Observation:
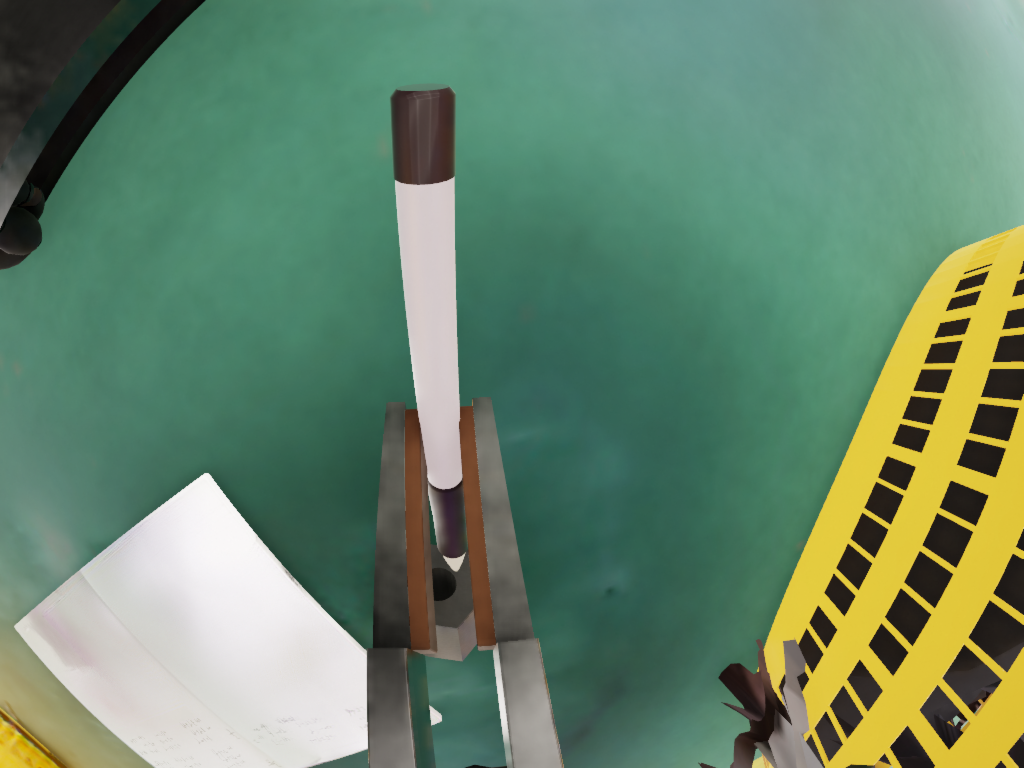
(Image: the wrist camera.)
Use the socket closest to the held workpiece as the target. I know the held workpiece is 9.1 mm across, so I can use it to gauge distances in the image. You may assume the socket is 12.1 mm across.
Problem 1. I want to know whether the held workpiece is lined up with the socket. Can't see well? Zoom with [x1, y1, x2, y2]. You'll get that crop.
[410, 500, 530, 620]
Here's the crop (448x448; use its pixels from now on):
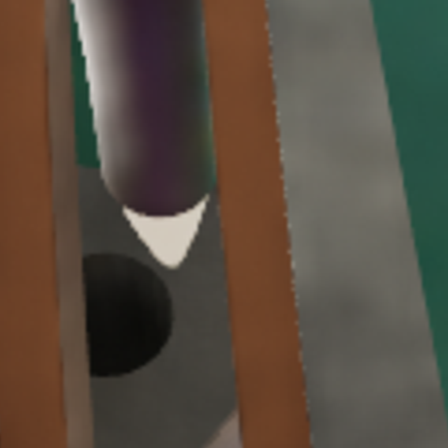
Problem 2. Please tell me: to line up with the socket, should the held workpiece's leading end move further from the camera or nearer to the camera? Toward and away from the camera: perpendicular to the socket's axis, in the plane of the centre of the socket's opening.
Nearer
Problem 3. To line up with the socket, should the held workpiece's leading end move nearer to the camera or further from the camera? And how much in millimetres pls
Nearer, 3.0 mm
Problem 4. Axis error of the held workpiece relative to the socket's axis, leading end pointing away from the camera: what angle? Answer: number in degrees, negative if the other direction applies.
0
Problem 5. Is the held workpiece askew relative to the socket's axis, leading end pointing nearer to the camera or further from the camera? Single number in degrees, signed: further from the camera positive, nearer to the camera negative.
0
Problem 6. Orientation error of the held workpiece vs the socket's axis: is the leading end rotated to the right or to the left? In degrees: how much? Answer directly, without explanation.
Right, 1°
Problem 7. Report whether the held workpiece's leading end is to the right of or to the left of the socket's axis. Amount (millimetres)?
Right, 6.5 mm
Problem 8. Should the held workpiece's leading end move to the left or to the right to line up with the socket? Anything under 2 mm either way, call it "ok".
Left
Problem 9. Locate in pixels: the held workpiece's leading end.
x=172, y=266
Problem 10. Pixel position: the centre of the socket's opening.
x=105, y=314
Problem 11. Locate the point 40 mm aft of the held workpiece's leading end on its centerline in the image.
x=146, y=48
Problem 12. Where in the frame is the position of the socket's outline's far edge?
x=96, y=252
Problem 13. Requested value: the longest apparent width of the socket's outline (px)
137 px
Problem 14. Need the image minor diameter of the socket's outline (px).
124 px
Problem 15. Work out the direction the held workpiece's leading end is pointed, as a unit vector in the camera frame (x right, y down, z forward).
[-0.05, 0.71, 0.70]
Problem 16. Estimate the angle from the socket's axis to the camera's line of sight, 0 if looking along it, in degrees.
22°
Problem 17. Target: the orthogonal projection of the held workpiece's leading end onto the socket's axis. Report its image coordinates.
x=103, y=306
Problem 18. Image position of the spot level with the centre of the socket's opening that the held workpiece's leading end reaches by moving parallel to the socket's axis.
x=173, y=274
